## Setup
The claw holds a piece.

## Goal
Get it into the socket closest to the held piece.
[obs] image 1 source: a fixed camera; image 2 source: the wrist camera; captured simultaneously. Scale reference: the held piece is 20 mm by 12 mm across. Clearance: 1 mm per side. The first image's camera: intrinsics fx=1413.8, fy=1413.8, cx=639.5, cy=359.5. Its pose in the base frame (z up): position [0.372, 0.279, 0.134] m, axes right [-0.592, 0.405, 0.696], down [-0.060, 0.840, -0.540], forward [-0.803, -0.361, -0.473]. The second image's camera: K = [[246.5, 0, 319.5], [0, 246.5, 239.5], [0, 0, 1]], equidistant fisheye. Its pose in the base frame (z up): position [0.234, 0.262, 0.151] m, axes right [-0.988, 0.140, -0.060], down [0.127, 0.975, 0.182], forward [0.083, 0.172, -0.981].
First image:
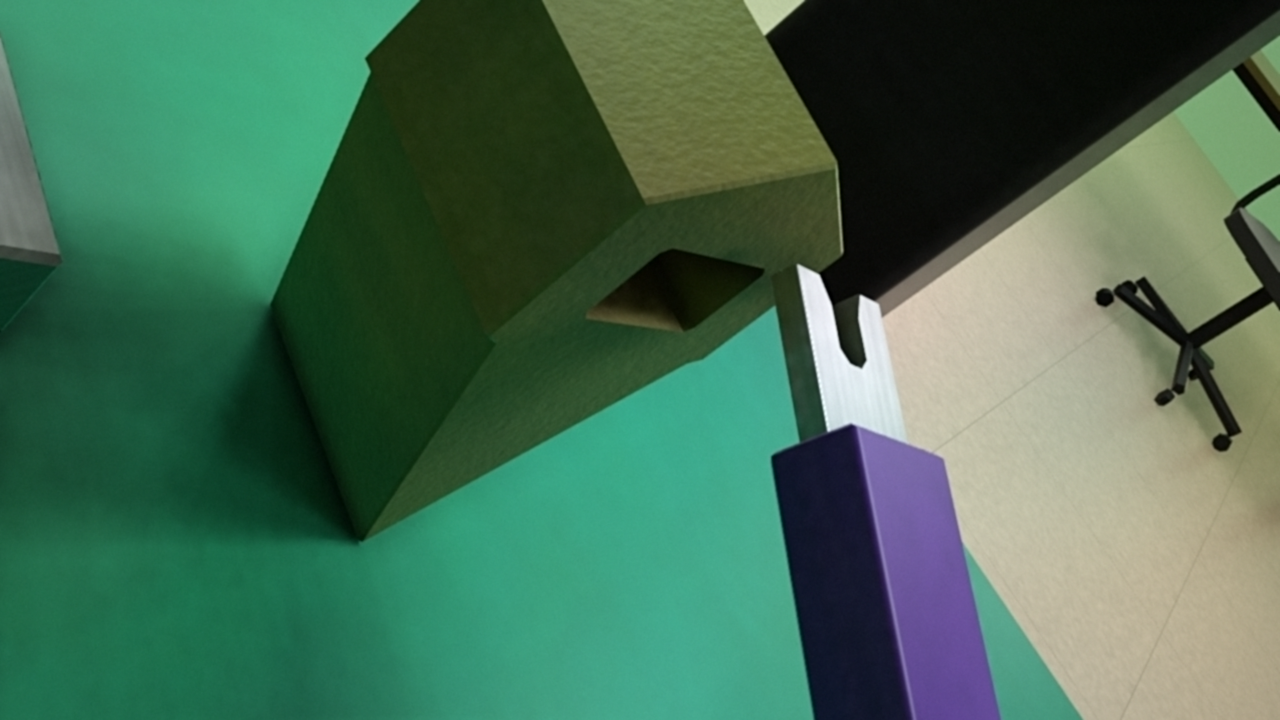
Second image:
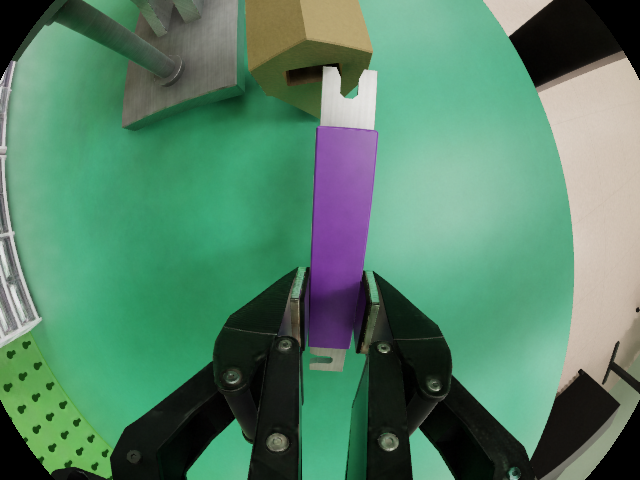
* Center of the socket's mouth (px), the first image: [678, 293]
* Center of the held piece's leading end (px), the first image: [825, 289]
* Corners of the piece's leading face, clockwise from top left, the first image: [768, 274], [796, 261], [879, 302], [852, 314]
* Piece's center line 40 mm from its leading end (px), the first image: [888, 615]
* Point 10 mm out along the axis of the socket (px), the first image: [714, 364]
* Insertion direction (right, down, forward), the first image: [-0.41, -0.84, 0.36]
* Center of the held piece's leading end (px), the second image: [350, 69]
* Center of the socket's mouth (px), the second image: [313, 74]
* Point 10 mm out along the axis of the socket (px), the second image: [317, 97]
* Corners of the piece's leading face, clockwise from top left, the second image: [322, 66], [377, 70], [375, 73], [323, 69]
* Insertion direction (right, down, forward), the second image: [-0.14, -0.98, -0.17]
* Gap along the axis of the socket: 6 mm
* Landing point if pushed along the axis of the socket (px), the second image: [347, 55]
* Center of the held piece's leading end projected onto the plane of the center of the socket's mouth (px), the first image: [804, 249]
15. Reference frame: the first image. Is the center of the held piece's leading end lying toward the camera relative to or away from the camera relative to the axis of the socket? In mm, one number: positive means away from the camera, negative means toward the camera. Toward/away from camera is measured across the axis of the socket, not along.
7
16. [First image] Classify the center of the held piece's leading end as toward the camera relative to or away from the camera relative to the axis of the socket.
Away
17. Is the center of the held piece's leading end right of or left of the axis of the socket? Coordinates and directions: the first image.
Right
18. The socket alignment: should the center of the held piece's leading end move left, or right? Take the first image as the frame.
Left
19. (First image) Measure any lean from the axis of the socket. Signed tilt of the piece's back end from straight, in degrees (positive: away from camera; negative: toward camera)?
-5°
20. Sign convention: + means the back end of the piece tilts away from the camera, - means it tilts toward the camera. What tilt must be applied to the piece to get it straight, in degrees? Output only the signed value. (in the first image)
+5
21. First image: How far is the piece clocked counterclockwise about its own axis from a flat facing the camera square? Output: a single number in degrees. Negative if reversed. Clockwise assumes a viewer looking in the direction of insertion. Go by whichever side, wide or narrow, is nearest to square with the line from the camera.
29
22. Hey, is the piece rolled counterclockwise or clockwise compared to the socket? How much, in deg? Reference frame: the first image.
Counterclockwise, 1°
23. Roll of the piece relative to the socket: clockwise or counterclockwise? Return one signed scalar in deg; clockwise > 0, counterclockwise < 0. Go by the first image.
-1
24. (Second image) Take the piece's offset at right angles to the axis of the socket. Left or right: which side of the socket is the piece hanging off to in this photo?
right
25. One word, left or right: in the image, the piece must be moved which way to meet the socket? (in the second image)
left
